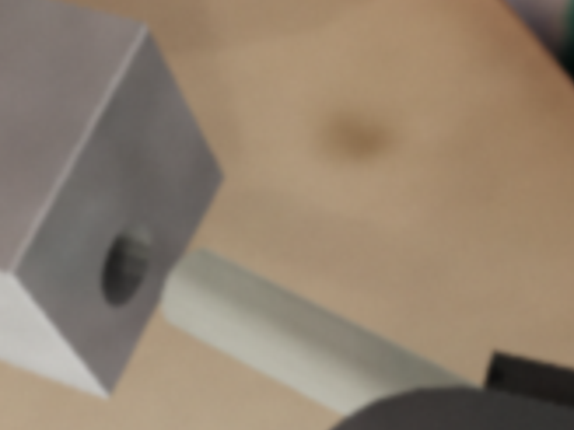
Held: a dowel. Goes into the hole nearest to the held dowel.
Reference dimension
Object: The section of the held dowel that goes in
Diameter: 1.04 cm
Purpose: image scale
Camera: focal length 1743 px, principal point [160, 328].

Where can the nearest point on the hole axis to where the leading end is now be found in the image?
[165, 277]
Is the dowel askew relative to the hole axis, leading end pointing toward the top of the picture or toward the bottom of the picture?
up
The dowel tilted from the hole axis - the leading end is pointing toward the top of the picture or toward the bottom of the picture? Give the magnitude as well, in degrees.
8° up
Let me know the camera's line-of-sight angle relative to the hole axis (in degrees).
62
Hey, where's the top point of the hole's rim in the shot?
[140, 222]
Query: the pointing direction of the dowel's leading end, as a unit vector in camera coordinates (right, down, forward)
[-0.79, -0.43, 0.43]
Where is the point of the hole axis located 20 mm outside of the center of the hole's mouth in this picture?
[264, 309]
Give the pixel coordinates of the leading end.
[181, 282]
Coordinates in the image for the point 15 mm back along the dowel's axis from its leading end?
[278, 332]
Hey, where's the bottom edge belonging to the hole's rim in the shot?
[112, 307]
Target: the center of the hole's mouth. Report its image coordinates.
[126, 264]
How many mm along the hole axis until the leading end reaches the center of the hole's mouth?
6 mm
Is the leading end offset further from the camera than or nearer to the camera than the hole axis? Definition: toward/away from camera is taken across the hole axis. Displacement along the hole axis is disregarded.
further
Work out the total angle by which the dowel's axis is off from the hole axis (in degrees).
8
